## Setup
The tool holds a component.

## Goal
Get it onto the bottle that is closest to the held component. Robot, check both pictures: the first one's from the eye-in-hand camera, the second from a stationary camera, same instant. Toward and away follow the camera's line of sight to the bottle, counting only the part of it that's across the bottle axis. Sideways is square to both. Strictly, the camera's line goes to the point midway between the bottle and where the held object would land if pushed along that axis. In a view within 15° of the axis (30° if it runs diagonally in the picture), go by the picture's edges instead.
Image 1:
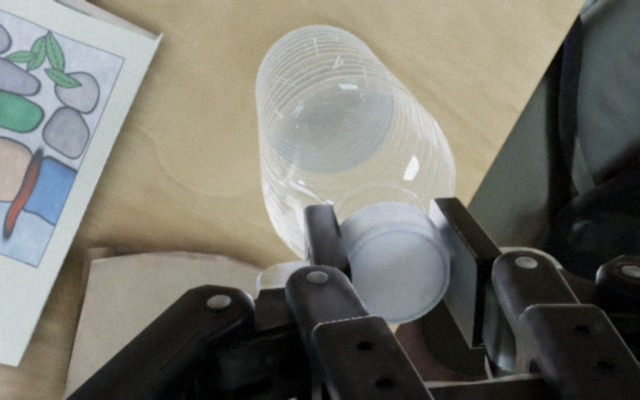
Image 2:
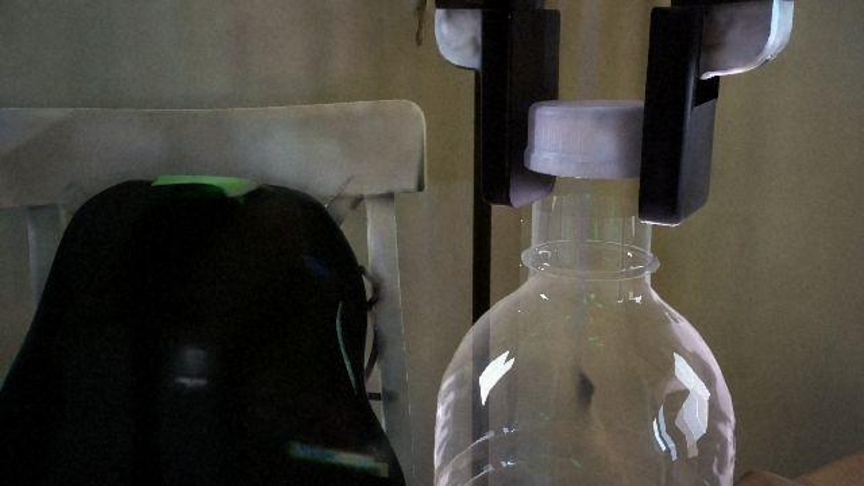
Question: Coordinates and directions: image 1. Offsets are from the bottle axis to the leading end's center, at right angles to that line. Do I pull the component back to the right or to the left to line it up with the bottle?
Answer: right
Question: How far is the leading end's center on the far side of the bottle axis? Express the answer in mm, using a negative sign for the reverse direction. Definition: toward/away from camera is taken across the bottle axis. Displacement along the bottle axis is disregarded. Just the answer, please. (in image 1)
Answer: -2
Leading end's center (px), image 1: (385, 254)
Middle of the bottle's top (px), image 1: (378, 230)
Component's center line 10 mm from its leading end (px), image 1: (393, 273)
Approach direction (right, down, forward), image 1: [-0.10, -0.37, 0.92]
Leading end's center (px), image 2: (597, 166)
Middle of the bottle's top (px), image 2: (589, 253)
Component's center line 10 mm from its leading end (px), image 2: (600, 114)
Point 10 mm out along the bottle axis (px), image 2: (591, 204)
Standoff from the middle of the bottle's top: 18 mm
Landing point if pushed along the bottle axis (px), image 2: (593, 256)
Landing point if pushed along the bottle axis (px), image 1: (372, 224)
